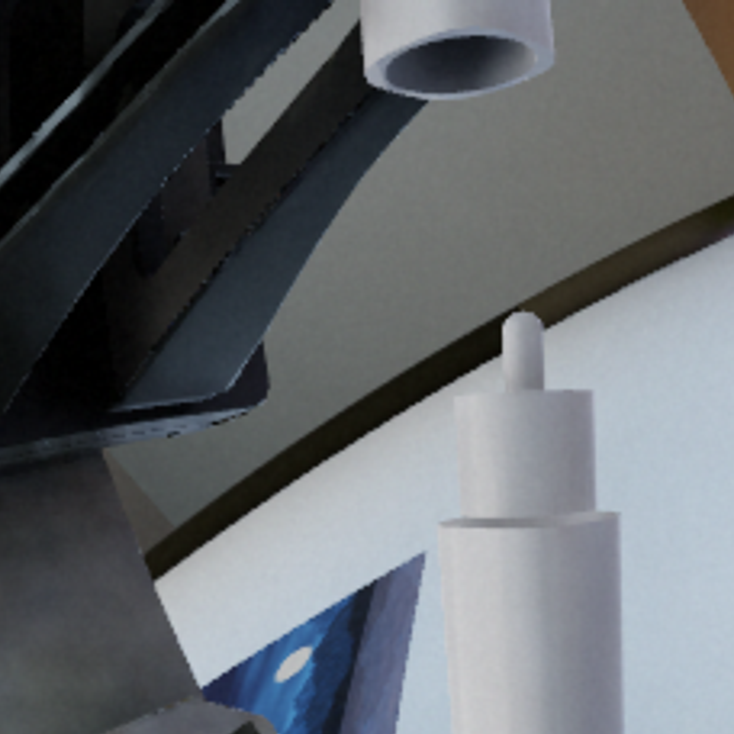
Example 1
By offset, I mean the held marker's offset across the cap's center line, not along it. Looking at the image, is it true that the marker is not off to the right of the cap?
No

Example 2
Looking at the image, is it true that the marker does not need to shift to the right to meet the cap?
Yes

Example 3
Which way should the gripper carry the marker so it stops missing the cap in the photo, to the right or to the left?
It should carry it to the left.

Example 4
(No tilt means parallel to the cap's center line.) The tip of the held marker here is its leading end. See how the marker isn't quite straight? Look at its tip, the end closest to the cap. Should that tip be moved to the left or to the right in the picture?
Left

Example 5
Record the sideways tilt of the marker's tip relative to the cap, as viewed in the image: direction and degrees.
Right, 4°

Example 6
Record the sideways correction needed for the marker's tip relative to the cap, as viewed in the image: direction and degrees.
Left, 4°

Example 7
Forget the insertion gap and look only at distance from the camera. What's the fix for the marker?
Move it toward the camera.

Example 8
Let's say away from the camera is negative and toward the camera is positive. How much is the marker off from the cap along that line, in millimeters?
-2 mm
